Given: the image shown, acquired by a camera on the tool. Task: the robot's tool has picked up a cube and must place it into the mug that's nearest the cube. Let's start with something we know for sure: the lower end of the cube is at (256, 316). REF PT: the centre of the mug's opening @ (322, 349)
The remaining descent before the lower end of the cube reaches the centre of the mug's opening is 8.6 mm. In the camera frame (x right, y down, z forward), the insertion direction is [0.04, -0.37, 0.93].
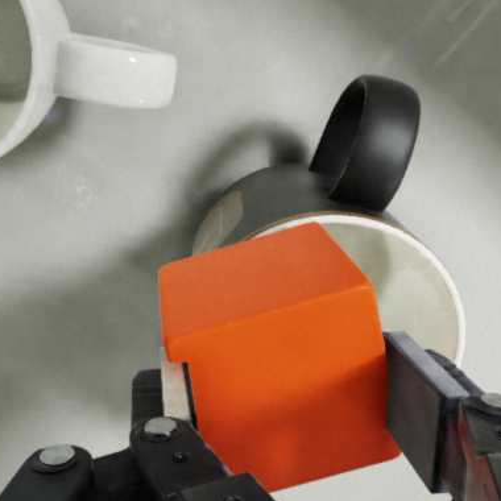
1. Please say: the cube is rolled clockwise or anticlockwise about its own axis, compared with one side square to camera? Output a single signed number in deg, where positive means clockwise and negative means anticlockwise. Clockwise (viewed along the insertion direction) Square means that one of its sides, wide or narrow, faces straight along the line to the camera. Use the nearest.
7
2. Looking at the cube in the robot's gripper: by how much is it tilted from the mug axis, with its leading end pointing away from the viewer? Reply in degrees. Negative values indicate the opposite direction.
-2
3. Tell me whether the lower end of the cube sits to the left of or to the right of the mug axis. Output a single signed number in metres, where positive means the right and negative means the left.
-0.017
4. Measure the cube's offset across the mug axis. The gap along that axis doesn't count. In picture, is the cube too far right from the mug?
No
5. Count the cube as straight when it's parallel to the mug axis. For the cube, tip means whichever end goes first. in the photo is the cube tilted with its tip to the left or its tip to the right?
left
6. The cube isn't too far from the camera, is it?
No, it isn't.
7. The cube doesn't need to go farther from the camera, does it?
Yes, it does.
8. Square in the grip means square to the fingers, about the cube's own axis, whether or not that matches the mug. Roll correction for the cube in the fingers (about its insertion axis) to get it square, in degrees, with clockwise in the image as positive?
13°
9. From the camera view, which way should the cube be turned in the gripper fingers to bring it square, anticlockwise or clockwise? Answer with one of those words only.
clockwise
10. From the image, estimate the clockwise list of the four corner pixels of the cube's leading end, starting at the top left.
(156, 265), (317, 218), (348, 363), (201, 404)
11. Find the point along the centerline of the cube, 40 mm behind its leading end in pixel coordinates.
(283, 382)
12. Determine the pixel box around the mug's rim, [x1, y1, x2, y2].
[192, 223, 457, 458]
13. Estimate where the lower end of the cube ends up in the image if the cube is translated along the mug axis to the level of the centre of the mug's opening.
(253, 305)
